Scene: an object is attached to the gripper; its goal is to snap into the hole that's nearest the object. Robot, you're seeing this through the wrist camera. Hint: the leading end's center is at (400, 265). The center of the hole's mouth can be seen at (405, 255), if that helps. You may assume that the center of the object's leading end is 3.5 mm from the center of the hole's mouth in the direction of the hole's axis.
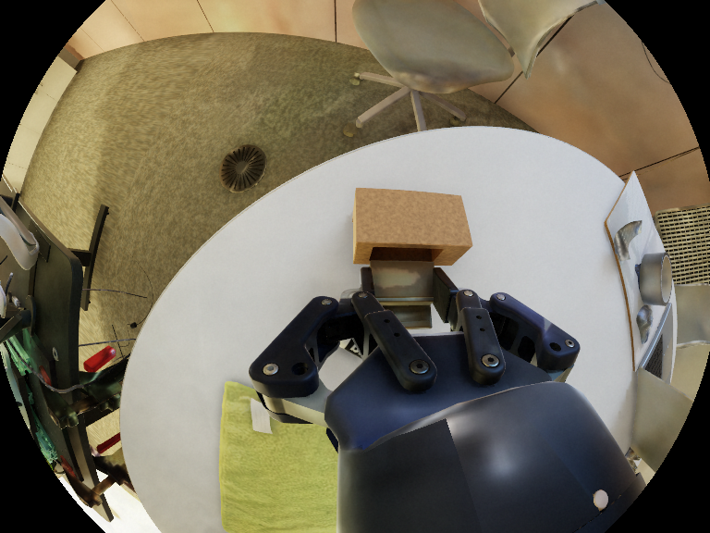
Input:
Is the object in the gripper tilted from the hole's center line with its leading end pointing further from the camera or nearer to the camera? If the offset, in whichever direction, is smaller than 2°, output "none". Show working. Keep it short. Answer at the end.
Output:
If it were straight, the object would be seen about 69° from end-on
It's seen about 68° from end-on
Its tail end leans 69 - 68 = 1° nearer to the camera, so its leading end points further from the camera
Answer: none

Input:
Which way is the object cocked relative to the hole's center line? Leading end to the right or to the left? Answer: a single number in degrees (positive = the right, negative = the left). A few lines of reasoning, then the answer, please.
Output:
Leading end at (400, 265)
30 mm back along its center line: (402, 308)
If it were straight, that would be at (402, 309)
The difference has a component of 0.1 px to the right
At about 1.54 px/mm, that's 0.1 / 1.54 = 0.1 mm
Its tail end leans asin(0.1 / 30) = 0° that way
Answer: 0

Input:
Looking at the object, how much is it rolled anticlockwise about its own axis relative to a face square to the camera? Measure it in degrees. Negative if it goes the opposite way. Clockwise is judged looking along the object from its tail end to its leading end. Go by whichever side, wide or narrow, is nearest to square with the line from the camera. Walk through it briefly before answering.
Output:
Across its leading end, its midline runs from (368, 265) to (429, 266)
Square to the camera, that would run from (368, 268) to (431, 263)
So it's rolled about 13° clockwise
Answer: -13

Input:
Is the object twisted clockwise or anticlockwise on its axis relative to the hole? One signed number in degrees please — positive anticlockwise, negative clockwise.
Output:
+1

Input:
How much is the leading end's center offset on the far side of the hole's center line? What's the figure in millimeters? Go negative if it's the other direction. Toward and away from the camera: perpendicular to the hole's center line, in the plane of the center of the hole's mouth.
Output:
+9.4

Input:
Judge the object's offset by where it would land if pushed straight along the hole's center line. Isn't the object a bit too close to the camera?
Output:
No

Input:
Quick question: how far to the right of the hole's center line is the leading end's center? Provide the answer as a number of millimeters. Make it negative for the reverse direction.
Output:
-4.3

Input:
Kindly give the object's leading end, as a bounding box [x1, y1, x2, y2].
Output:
[367, 259, 434, 271]

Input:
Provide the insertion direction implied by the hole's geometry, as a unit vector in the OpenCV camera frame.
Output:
[-0.01, -0.93, 0.36]

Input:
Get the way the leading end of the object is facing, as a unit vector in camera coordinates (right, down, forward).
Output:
[0.00, -0.92, 0.38]

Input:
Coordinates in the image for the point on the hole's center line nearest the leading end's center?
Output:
(406, 260)

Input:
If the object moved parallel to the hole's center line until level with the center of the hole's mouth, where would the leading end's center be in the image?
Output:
(399, 260)
